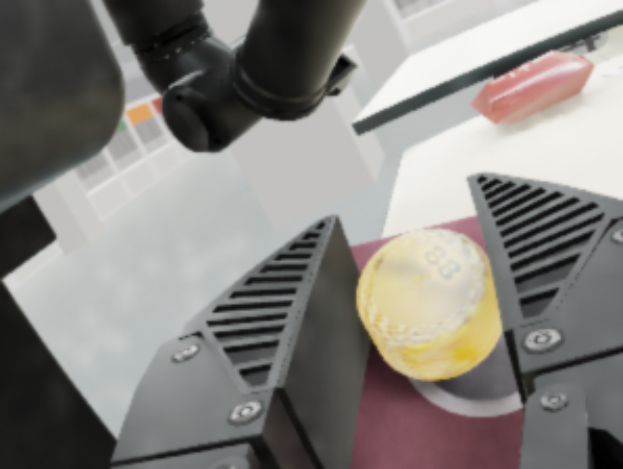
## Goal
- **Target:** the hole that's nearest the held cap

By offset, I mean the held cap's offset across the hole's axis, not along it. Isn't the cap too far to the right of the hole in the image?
No
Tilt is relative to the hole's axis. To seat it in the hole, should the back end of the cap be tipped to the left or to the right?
right
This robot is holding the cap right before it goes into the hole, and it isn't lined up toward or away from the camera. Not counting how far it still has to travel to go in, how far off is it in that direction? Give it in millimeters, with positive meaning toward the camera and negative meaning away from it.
-1.2 mm
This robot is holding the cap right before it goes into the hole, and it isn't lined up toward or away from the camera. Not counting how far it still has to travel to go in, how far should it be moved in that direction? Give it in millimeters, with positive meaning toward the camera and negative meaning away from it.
+1.2 mm
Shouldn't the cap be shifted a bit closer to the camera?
Yes
